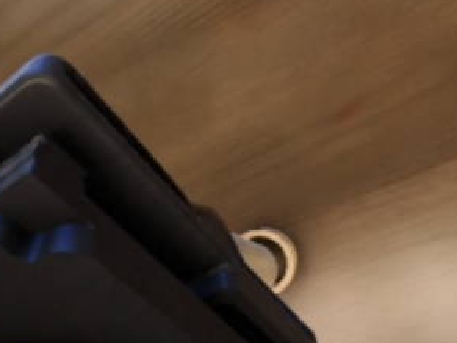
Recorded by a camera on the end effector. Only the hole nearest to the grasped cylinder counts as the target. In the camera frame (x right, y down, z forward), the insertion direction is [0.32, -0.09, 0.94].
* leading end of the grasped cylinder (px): [252, 270]
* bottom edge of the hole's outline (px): [259, 290]
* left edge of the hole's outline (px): [233, 262]
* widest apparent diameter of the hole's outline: 55 px
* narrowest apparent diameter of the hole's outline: 52 px
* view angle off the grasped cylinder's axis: 21°
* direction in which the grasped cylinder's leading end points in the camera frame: [0.44, 0.17, 0.88]
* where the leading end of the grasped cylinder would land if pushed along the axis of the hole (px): [260, 263]
